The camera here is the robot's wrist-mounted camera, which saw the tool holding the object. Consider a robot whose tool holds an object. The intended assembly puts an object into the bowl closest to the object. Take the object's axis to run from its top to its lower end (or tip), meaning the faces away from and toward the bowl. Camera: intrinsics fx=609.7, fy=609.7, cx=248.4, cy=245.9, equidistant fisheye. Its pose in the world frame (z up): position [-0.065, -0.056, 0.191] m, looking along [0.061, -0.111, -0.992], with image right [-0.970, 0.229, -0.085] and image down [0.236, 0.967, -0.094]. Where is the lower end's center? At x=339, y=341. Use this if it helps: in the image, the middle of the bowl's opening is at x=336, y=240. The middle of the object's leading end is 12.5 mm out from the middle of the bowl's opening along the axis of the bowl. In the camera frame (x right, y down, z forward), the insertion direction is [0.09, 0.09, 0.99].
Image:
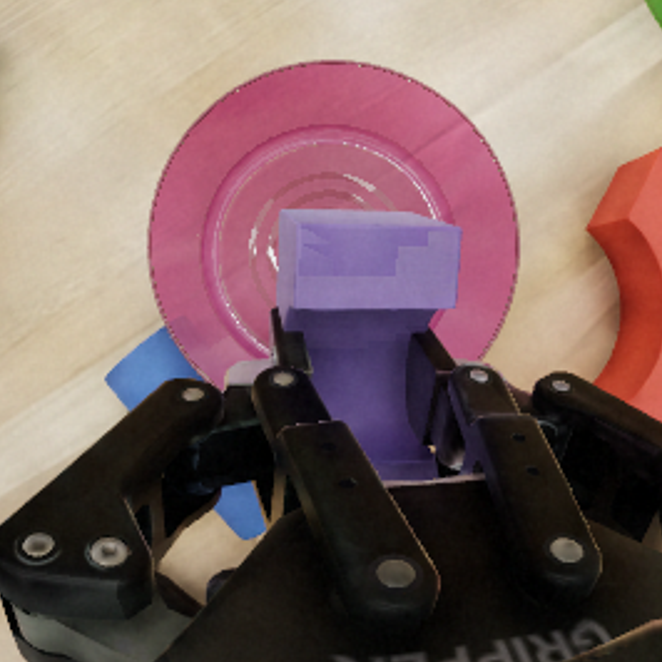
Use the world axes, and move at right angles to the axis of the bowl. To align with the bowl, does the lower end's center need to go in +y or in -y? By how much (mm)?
-y, 29.4 mm

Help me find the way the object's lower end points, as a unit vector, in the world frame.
[0.07, -0.26, -0.96]

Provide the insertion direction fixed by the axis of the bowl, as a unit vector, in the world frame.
[0.00, 0.00, -1.00]

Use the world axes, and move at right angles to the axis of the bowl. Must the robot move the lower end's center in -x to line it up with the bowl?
yes

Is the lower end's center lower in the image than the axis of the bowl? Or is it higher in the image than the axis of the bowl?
lower

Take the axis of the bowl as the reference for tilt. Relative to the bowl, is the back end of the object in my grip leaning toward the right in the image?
Yes

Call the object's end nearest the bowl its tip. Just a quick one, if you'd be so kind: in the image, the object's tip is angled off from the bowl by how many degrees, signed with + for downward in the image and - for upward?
-13.5°

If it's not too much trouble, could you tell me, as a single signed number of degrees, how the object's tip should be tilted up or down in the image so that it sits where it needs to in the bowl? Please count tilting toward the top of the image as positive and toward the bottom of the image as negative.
-13.5°

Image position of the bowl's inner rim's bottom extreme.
x=336, y=429

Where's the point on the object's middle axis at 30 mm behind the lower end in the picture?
x=363, y=378

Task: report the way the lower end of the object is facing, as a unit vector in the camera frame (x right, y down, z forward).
[-0.05, -0.14, 0.99]

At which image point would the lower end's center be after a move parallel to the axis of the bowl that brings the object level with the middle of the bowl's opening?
x=337, y=339
